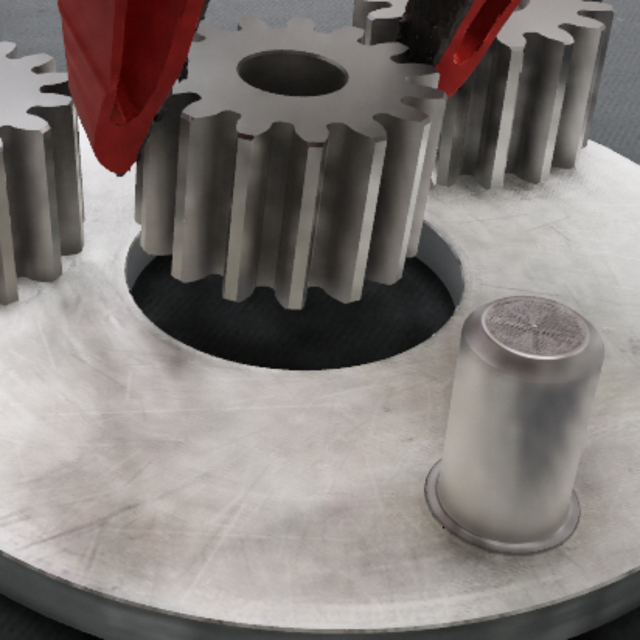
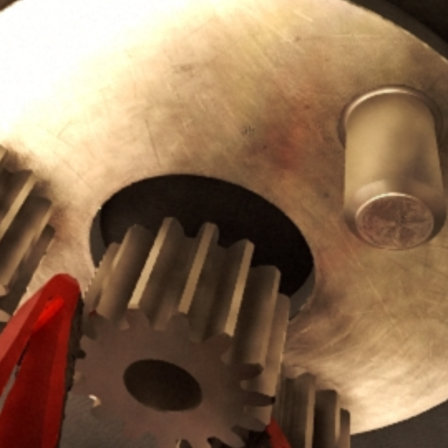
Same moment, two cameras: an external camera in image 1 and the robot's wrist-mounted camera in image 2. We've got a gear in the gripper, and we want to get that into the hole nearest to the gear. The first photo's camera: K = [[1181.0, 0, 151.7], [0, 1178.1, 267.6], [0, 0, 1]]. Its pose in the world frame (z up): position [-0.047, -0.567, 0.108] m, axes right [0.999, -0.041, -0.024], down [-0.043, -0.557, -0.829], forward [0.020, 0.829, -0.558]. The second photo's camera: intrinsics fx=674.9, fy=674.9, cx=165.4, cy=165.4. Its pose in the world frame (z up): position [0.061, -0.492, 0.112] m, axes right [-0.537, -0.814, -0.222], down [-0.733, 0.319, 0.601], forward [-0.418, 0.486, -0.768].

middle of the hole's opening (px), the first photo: (292, 265)
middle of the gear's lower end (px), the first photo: (274, 228)
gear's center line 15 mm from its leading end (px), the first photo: (284, 140)
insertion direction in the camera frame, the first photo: [0.02, 0.83, 0.56]
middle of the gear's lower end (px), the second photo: (192, 292)
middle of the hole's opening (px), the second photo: (198, 264)
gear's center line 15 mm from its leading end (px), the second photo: (176, 344)
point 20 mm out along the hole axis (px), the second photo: (180, 335)
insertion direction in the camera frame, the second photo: [0.22, -0.60, 0.77]
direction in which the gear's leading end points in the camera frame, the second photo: [0.26, -0.55, 0.79]
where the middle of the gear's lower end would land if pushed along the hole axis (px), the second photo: (197, 274)
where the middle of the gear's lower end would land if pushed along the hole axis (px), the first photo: (273, 258)

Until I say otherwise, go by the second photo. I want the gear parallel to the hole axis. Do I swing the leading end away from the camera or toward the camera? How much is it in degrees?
3° toward

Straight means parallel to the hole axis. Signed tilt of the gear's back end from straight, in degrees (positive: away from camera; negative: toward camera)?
-3°

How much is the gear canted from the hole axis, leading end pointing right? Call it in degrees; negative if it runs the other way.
2

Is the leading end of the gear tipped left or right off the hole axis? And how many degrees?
2° right

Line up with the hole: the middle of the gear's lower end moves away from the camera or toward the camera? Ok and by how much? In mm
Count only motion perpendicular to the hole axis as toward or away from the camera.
3 mm toward

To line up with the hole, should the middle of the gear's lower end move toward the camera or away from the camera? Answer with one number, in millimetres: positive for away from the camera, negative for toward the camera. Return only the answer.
-3
